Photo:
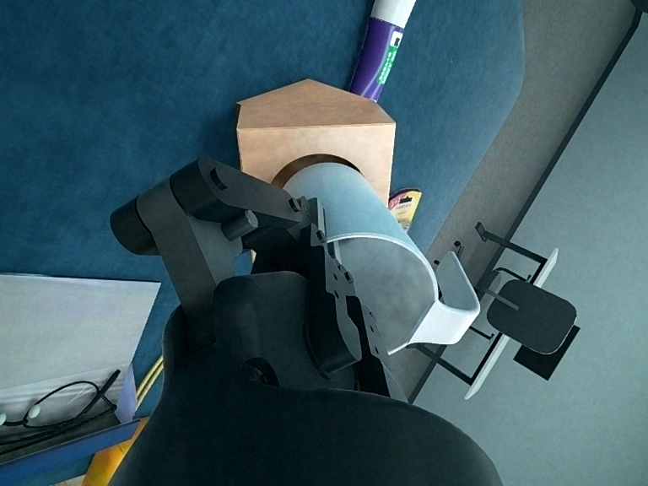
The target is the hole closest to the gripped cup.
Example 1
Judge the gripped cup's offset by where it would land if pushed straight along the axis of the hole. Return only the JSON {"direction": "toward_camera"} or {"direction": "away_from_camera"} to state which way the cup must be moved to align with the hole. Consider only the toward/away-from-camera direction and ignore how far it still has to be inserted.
{"direction": "toward_camera"}
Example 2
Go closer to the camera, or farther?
Closer.
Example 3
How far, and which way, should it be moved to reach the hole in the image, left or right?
4.1 mm left
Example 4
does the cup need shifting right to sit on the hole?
no
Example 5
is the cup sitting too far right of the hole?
yes
